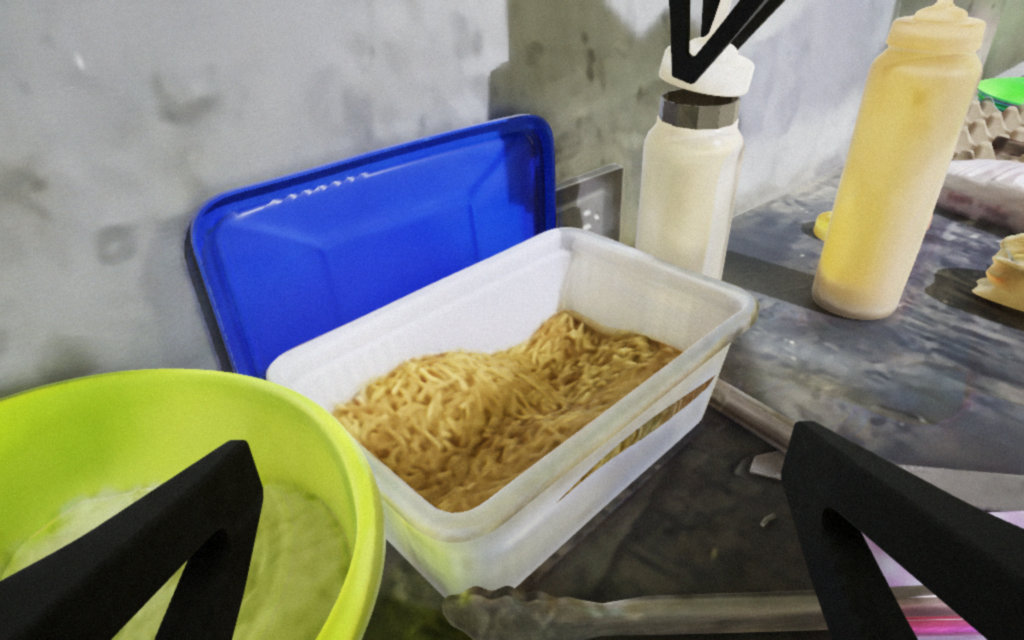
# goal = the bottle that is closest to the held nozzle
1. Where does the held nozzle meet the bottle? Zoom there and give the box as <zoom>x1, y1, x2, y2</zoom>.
<zoom>610, 0, 780, 170</zoom>
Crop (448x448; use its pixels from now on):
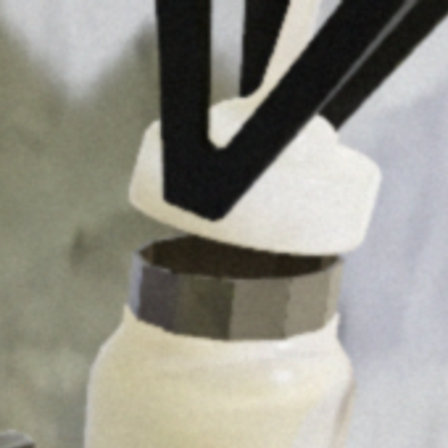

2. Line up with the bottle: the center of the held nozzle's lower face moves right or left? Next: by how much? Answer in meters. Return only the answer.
Left, 0.0006 m

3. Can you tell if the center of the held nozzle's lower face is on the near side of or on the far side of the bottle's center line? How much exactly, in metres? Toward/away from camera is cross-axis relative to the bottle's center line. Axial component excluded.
Unclear from this view: probably between 0.0090 m to the near side and 0.0020 m to the far side. A closer look or another angle would help.

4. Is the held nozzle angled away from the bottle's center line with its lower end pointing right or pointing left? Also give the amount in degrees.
Left, 9 degrees

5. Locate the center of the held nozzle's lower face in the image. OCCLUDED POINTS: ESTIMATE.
(243, 219)

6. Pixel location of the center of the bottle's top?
(236, 255)

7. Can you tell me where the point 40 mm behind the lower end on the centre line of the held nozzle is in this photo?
(293, 41)

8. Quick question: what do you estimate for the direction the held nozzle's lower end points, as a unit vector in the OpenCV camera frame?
[-0.12, 0.81, 0.58]

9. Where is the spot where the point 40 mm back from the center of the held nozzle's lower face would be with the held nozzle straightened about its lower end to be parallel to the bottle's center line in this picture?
(266, 39)

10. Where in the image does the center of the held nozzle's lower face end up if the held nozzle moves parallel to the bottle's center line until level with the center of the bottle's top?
(239, 254)
